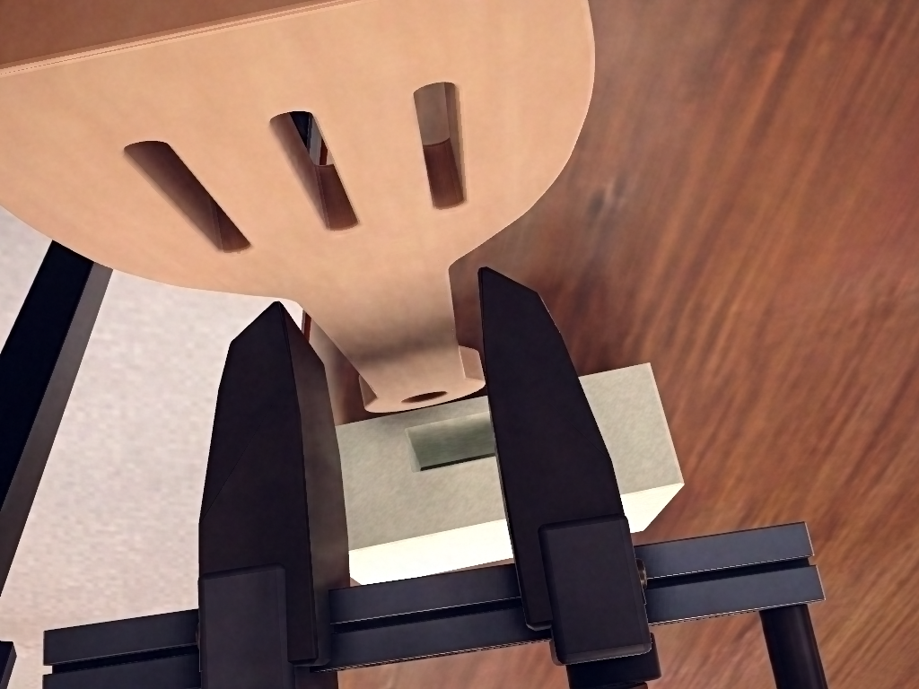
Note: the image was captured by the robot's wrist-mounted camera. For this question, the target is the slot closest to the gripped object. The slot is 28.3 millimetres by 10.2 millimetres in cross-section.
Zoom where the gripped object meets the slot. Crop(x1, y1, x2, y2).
crop(240, 80, 690, 530)
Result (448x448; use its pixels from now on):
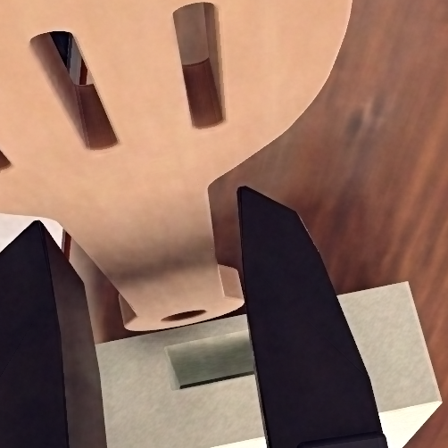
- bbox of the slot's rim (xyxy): [163, 321, 298, 391]
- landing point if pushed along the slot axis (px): (187, 316)
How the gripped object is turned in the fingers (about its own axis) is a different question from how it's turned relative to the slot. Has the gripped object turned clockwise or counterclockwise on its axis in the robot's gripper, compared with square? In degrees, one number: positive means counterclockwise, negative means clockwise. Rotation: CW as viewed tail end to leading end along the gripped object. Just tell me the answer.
4
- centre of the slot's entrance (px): (230, 356)
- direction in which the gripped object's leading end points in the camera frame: [0.03, 0.20, 0.98]
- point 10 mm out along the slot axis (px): (228, 344)
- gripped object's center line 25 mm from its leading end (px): (176, 289)
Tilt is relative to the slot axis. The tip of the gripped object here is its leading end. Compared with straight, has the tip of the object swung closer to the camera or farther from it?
farther
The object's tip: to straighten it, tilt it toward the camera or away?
Toward, by 9°.
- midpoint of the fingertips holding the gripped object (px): (153, 229)
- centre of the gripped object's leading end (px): (185, 308)
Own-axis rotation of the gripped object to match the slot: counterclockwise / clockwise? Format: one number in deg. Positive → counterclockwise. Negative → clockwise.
-1
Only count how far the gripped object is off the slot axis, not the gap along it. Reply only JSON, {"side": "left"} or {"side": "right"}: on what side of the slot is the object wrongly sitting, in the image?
{"side": "left"}
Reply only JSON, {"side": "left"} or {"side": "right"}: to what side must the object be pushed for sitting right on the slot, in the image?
{"side": "right"}
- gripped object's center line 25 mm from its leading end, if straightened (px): (175, 270)
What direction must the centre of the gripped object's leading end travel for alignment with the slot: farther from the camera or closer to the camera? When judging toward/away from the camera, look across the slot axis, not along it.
closer
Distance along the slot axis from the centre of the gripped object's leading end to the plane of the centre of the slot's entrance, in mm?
Hard to tell from nearly end-on: probably 0 to 13 mm. A look from the side would help.
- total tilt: 9 degrees
